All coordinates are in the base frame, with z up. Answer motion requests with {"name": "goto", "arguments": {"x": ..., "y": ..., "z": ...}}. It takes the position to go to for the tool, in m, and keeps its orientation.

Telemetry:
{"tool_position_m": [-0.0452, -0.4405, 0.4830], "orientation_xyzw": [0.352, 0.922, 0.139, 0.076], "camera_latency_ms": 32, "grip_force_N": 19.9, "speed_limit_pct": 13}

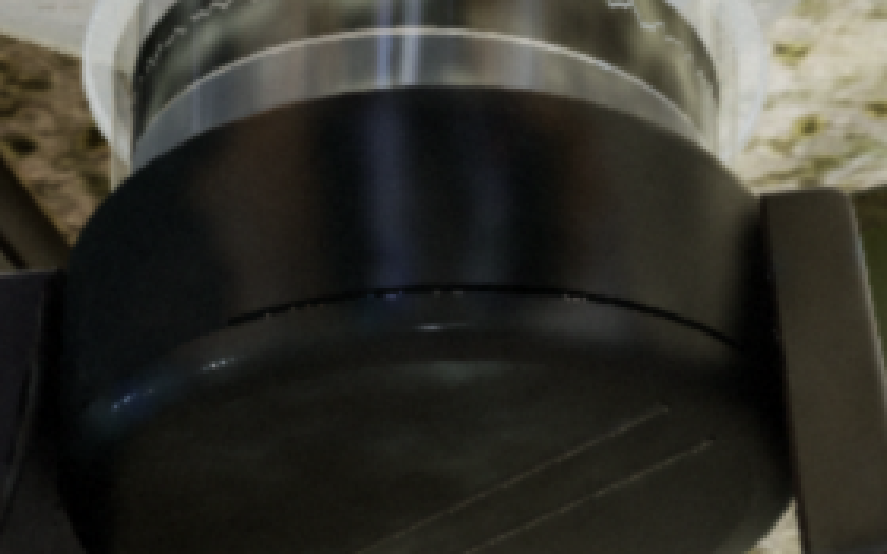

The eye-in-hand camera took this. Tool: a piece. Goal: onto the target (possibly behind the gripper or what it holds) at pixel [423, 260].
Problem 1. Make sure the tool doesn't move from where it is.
{"name": "goto", "arguments": {"x": -0.0452, "y": -0.4405, "z": 0.4830}}
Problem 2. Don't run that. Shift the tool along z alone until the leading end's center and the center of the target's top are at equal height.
{"name": "goto", "arguments": {"x": -0.0452, "y": -0.4405, "z": 0.4812}}
